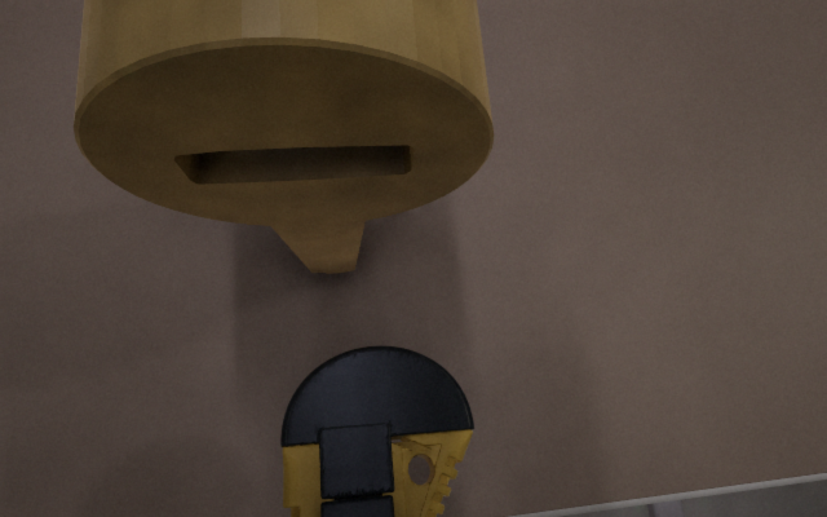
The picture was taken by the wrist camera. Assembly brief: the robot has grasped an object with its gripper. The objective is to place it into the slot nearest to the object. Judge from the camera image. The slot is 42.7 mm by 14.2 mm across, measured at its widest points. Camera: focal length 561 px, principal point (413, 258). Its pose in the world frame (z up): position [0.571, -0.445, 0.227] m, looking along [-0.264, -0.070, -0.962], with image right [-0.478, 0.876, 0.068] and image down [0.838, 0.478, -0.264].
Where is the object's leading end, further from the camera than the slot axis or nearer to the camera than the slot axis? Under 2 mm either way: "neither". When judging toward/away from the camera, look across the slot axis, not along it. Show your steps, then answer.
Leading end at (373, 349), slot at (299, 165)
Gap along the axis ≈ 32.4 mm
Pushed straight in, it lands at (364, 211)
Its miss has a component of 47.7 px further from the camera
Scale that way ≈ 1.81 px/mm
Offset = 47.7 / 1.81 = 26.4 mm
Answer: Further

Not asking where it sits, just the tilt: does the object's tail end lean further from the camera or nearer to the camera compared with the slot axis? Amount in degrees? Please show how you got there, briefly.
If it were straight, the object would be seen about 84° from end-on
It's seen about 77° from end-on
Its tail end leans 84 - 77 = 7° nearer to the camera, so its leading end points further from the camera
Answer: 7 deg nearer

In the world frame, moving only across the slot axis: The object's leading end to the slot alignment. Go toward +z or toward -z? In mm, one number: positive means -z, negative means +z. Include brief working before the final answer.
Move to the right ≈ -13.0 mm, along [-0.55, 0.84, -0.05]
Move further from the camera ≈ -26.3 mm, along [0.03, -0.04, -1.00]
z: -13.0 × -0.05 + -26.3 × -1.0 = 27.0 mm
Answer: -27.0

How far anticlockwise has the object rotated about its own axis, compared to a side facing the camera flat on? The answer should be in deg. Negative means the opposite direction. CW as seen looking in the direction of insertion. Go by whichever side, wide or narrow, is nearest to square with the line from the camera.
-1

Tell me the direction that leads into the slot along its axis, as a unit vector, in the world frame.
[-0.84, -0.55, 0.00]

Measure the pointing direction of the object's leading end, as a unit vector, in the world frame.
[-0.83, -0.55, -0.12]

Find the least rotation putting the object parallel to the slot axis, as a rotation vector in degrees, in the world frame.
[-4, 6, 0]

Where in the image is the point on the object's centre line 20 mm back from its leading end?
(379, 444)

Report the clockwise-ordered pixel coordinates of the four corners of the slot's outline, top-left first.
(168, 153), (415, 142), (410, 174), (194, 185)
